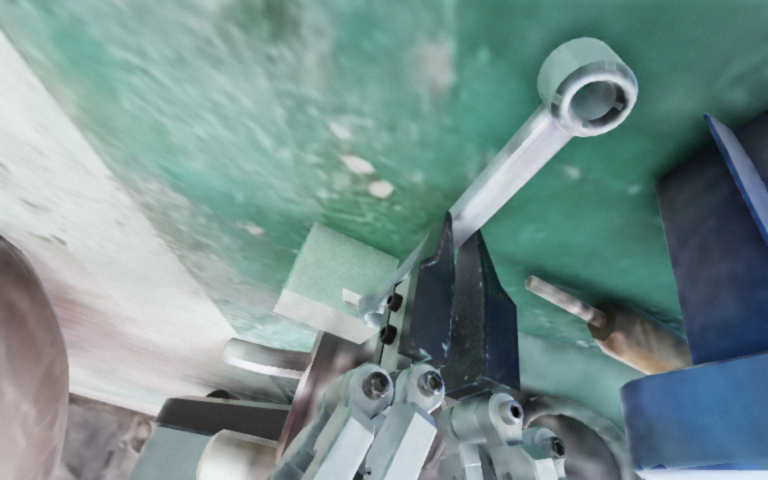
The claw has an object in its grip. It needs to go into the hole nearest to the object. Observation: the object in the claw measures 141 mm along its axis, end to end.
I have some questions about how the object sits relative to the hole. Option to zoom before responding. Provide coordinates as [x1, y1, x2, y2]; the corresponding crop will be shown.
[280, 260, 420, 400]
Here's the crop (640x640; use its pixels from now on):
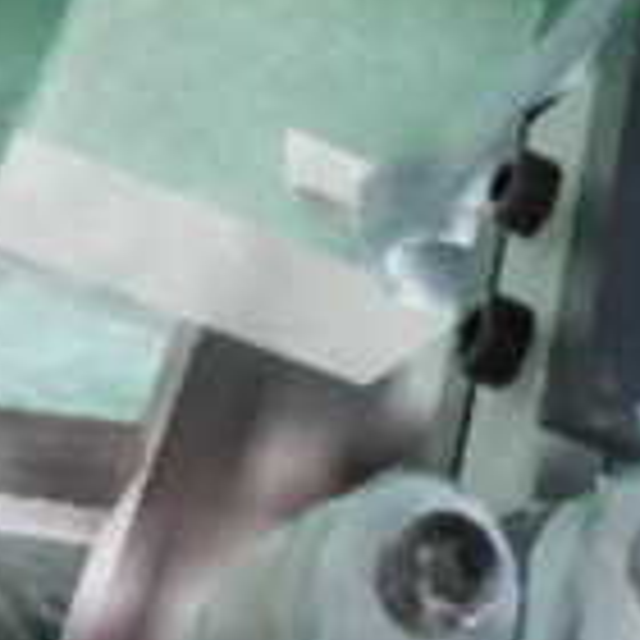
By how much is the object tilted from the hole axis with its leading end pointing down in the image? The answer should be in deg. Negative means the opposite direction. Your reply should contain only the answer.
10
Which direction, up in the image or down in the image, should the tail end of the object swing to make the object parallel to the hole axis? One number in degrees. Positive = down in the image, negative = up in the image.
10
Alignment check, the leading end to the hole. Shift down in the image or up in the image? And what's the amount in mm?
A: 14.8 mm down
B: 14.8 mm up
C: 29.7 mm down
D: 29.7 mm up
B
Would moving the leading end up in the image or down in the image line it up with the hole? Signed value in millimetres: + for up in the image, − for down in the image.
14.8
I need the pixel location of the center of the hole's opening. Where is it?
(360, 194)
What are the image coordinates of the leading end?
(407, 284)
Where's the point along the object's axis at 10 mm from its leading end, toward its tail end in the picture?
(449, 240)
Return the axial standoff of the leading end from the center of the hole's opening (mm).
13.5 mm
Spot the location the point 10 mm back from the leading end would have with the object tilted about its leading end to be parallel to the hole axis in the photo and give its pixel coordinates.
(443, 255)
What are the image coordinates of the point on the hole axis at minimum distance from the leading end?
(402, 153)
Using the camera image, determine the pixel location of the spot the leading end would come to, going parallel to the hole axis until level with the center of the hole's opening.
(362, 318)
